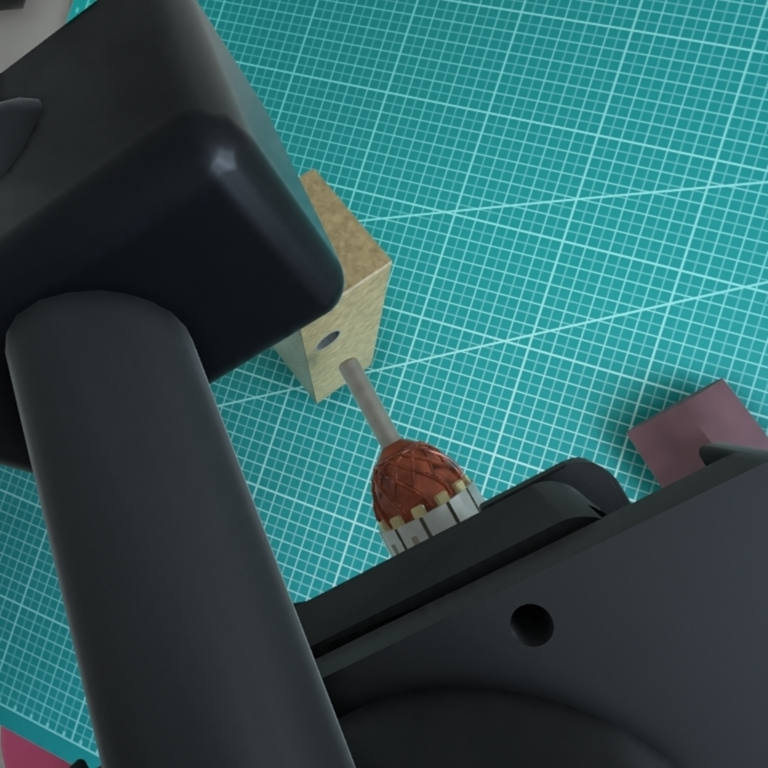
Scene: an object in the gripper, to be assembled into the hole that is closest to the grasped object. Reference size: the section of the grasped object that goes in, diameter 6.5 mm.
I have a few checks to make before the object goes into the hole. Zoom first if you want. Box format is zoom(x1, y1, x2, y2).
zoom(260, 310, 410, 460)
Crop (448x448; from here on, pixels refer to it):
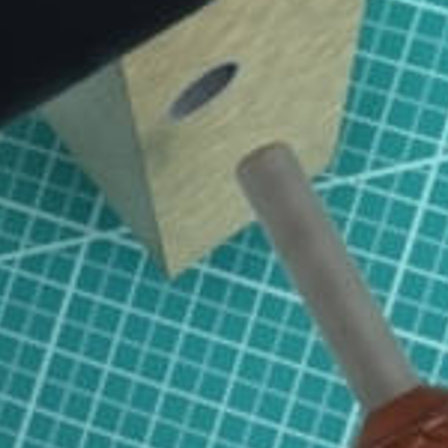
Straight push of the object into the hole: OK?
No. Swing the object's back end 9° to the right, pivoting on its leading end. Shift the object 3.8 mm away from the viewer. Then guide it straight in.
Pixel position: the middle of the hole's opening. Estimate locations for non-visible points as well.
(203, 90)
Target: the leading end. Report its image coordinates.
(258, 153)
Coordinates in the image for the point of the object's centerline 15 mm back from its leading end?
(328, 281)
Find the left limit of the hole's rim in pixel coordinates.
(170, 116)
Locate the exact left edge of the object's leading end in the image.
(230, 169)
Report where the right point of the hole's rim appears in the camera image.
(237, 64)
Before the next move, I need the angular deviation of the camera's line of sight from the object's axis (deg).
78
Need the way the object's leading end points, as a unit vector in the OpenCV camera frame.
[-0.48, -0.87, 0.13]
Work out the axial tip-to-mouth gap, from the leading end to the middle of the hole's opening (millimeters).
10.0
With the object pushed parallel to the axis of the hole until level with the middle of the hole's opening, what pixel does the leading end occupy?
(200, 79)
